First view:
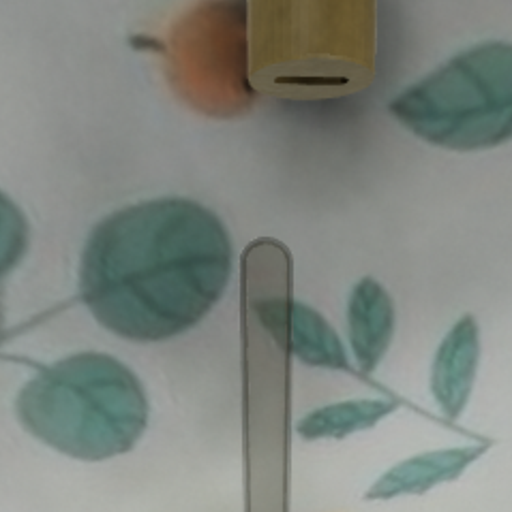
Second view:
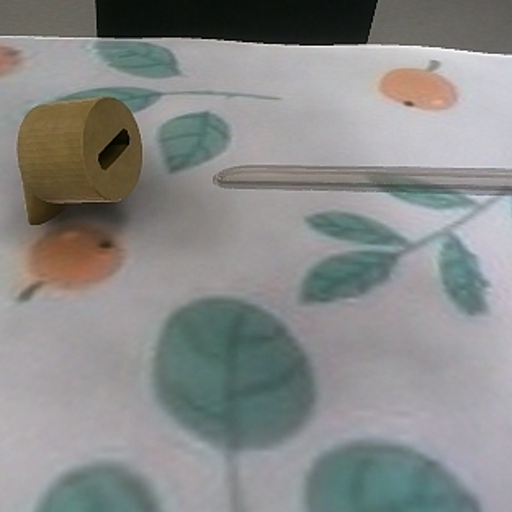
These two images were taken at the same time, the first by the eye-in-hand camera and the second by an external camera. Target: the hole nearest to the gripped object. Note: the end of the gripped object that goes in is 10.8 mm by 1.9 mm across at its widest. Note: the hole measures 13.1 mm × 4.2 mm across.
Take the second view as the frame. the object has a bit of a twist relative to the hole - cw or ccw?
cw
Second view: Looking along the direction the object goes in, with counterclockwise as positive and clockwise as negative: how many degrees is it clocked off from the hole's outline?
-14°
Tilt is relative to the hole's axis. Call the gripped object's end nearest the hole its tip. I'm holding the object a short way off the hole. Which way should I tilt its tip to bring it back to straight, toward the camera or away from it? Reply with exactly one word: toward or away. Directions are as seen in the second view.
away
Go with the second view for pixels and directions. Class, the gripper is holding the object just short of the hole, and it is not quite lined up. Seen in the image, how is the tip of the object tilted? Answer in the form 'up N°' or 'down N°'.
up 4°
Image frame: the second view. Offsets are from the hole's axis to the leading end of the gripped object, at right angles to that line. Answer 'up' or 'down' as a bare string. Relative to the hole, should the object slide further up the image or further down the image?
up
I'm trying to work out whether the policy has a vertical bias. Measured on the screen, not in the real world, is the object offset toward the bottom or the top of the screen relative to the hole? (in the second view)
Bottom
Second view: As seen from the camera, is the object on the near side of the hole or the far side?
near
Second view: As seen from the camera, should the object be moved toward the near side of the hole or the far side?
far
